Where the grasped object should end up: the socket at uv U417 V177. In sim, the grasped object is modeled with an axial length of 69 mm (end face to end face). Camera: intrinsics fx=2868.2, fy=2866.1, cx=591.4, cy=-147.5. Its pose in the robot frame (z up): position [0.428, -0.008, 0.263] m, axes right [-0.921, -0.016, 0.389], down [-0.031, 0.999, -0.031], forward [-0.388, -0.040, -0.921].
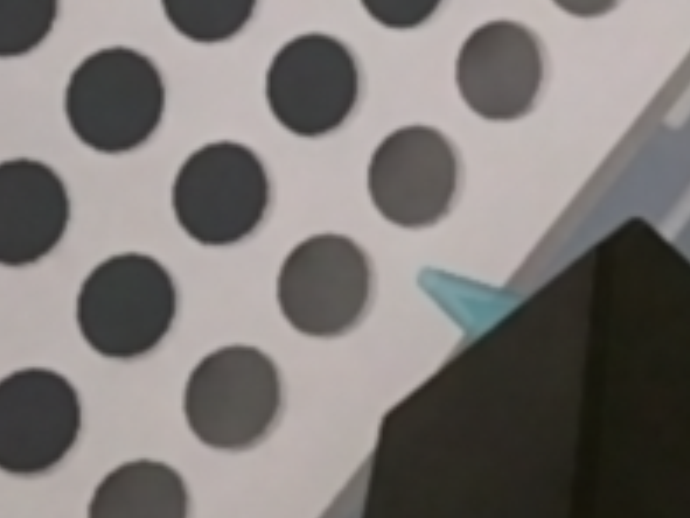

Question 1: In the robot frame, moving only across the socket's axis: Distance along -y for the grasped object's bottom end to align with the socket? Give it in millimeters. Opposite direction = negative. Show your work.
Move down in the image ≈ -6.8 mm, along [0.26, 0.97, 0.00]
Move farther from the camera ≈ 2.6 mm, along [-0.97, 0.26, 0.00]
y: -6.8 × 0.97 + 2.6 × 0.26 = -5.9 mm
So: 5.9
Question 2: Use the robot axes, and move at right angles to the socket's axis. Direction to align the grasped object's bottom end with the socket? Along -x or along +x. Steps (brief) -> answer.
Move down in the image ≈ -6.8 mm, along [0.26, 0.97, 0.00]
Move farther from the camera ≈ 2.6 mm, along [-0.97, 0.26, 0.00]
x: -6.8 × 0.26 + 2.6 × -0.97 = -4.3 mm
So: -x
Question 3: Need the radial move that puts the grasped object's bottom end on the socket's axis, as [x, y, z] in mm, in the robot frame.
[-4.3, -5.9, 0.0]
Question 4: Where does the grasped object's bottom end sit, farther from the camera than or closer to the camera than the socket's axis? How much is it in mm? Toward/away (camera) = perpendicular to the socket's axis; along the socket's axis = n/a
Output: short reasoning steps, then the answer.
Leading end at [427, 278], socket at [417, 177]
Gap along the axis ≈ 14.4 mm
Pushed straight in, it lands at [362, 257]
Its miss has a component of 32.4 px closer to the camera
Scale that way ≈ 12.61 px/mm
Offset = 32.4 / 12.61 = 2.6 mm
So: closer, 2.6 mm
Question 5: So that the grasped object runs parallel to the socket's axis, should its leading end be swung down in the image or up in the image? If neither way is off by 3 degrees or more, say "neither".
down
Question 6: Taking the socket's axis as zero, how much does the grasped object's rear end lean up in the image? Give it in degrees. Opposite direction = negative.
-4
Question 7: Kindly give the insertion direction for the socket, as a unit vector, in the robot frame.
[0.00, 0.00, -1.00]
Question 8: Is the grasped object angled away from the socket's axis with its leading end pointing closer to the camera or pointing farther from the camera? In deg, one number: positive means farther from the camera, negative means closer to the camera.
3
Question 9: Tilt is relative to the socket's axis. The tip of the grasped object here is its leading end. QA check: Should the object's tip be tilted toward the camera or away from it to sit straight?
The tip should be tilted 3° toward the camera.
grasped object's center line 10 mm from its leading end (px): [467, 302]
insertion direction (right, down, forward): [-0.39, 0.03, 0.92]
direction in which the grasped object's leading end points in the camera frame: [-0.32, -0.02, 0.95]
